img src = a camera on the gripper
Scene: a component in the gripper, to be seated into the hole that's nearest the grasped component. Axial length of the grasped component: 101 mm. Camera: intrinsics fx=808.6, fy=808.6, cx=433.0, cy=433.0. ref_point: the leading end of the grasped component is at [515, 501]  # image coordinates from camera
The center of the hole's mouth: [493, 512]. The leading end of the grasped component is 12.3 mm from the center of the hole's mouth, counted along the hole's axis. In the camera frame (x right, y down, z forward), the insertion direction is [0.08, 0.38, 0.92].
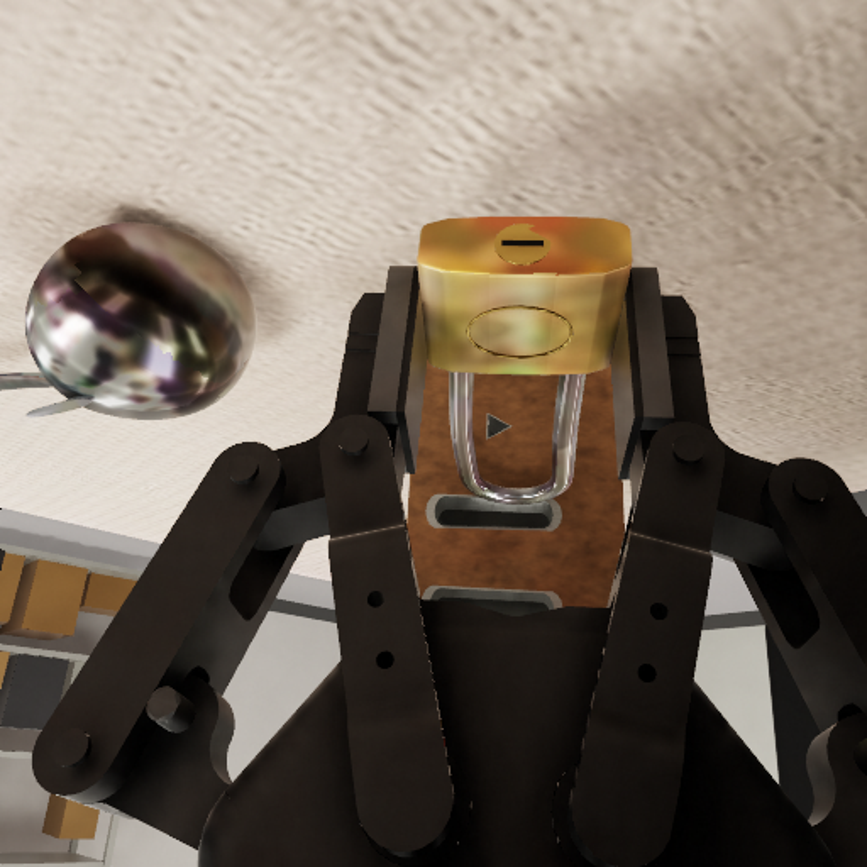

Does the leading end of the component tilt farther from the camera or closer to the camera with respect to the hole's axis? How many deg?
10 degrees closer
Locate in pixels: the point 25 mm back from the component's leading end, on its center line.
[517, 456]
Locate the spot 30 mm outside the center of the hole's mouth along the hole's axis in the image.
[492, 479]
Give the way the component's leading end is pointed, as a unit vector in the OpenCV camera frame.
[0.07, 0.54, 0.84]
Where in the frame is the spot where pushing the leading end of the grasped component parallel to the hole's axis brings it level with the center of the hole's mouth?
[514, 513]
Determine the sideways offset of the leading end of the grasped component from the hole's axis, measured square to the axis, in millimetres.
6.4
